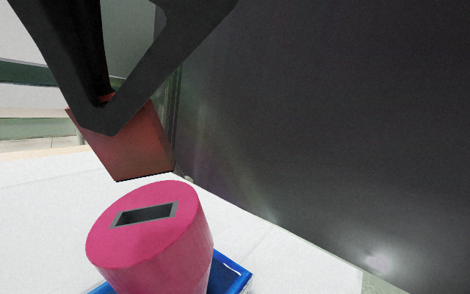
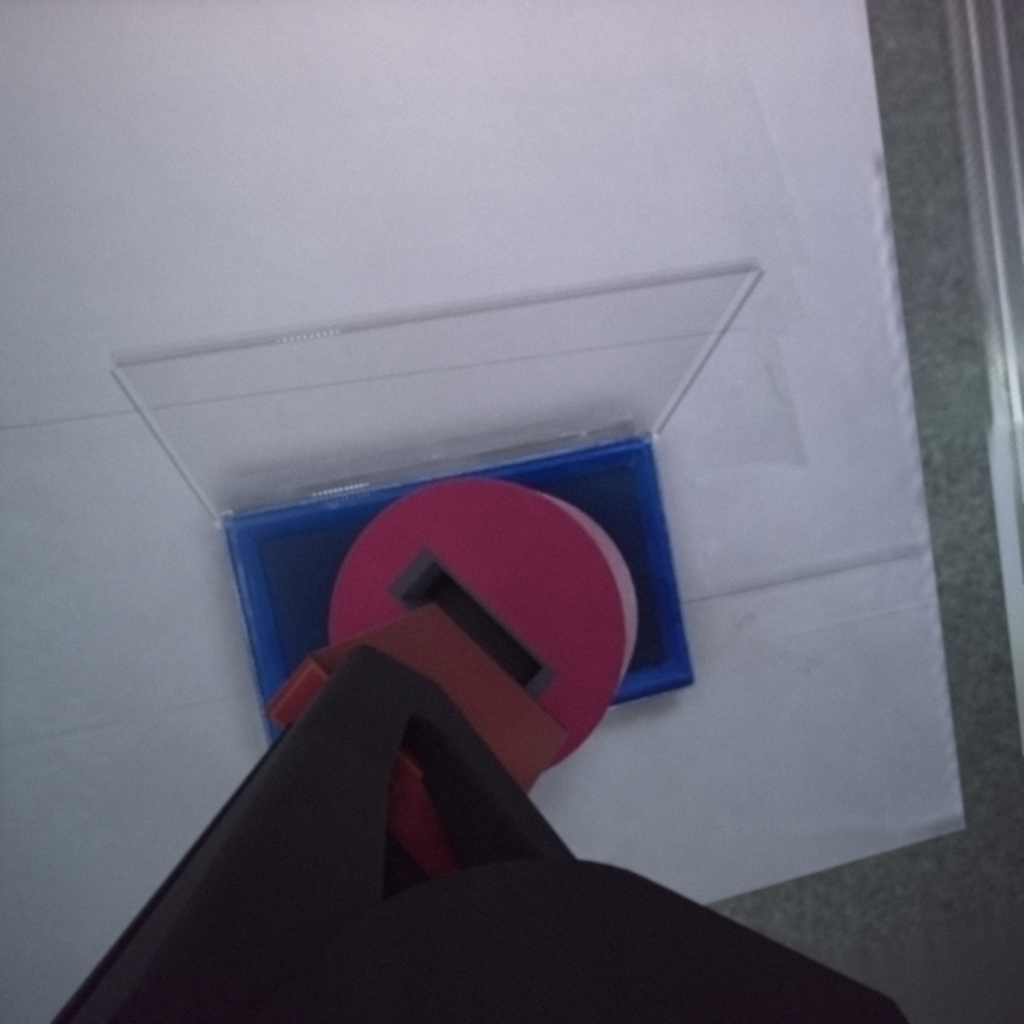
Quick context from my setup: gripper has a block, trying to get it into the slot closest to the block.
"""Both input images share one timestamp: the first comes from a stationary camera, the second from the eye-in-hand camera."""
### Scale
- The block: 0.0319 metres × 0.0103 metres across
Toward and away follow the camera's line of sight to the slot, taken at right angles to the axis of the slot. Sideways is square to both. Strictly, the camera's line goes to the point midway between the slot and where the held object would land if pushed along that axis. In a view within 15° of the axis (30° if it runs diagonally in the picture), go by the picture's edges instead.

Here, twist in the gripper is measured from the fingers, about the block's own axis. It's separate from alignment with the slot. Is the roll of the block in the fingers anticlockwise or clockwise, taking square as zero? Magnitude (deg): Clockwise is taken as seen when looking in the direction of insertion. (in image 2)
1° anticlockwise

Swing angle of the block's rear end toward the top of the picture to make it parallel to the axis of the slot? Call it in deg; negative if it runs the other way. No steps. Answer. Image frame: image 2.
2

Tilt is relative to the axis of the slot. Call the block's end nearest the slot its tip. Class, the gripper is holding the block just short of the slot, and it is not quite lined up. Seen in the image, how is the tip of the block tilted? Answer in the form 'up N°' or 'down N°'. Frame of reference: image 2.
up 2°

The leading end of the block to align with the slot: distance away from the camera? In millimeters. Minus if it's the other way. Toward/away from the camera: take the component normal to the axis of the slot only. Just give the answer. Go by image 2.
6

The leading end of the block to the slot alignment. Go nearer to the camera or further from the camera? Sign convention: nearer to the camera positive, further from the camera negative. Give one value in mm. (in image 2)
-6

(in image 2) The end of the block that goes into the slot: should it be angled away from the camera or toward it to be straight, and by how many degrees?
Away from the camera, 5°

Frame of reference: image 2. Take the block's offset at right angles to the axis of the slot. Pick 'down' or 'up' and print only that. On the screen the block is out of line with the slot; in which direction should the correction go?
up

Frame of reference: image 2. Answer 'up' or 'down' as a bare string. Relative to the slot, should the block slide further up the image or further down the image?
up
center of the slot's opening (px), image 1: (145, 214)
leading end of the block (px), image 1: (147, 171)
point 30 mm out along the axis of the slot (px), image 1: (123, 174)
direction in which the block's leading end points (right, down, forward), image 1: [0.17, 0.81, 0.57]
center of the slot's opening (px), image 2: (470, 631)
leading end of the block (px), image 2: (484, 685)
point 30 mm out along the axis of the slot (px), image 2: (424, 650)
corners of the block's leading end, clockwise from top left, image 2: (437, 601), (570, 730), (531, 771), (402, 643)
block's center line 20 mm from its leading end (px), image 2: (442, 719)
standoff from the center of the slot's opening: 28 mm
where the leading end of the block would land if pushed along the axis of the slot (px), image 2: (517, 661)
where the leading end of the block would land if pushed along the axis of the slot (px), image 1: (164, 207)
